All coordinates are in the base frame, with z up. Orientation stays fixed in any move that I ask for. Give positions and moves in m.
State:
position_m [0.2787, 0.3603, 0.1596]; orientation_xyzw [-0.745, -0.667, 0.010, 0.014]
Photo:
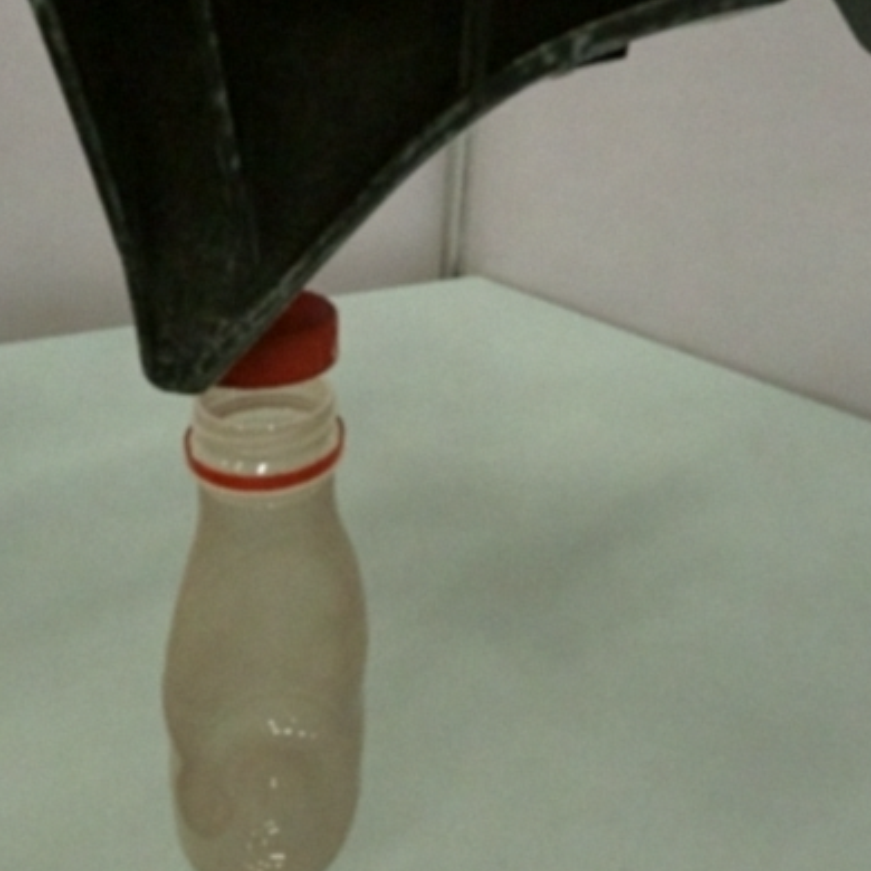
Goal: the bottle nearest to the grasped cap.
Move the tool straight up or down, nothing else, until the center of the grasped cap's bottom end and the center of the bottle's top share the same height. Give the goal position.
[0.2787, 0.3603, 0.1500]
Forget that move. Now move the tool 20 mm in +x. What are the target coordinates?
[0.2987, 0.3603, 0.1596]
